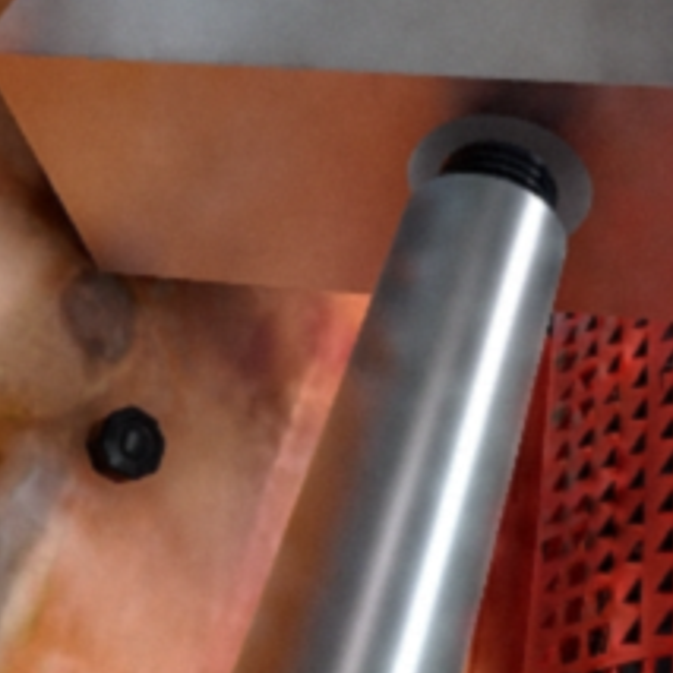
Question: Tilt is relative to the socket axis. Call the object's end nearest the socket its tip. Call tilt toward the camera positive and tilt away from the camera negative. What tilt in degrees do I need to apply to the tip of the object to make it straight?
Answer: -4°
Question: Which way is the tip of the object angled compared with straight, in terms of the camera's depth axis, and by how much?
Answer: Toward the camera, 4°
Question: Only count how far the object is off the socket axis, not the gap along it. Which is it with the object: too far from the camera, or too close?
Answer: Too close to the camera, 5.1 mm.
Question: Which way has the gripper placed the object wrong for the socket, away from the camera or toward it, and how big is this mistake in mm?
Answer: Toward the camera, 5.1 mm.
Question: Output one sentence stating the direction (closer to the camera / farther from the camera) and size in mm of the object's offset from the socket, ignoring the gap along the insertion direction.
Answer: The object is 5.1 mm closer to the camera.
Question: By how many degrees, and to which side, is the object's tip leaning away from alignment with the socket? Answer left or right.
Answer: 4 degrees, right
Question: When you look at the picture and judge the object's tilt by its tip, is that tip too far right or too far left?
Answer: The tip is too far right.
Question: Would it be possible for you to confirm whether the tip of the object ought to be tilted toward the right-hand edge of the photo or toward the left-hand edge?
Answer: It ought to be tilted toward the left-hand edge.
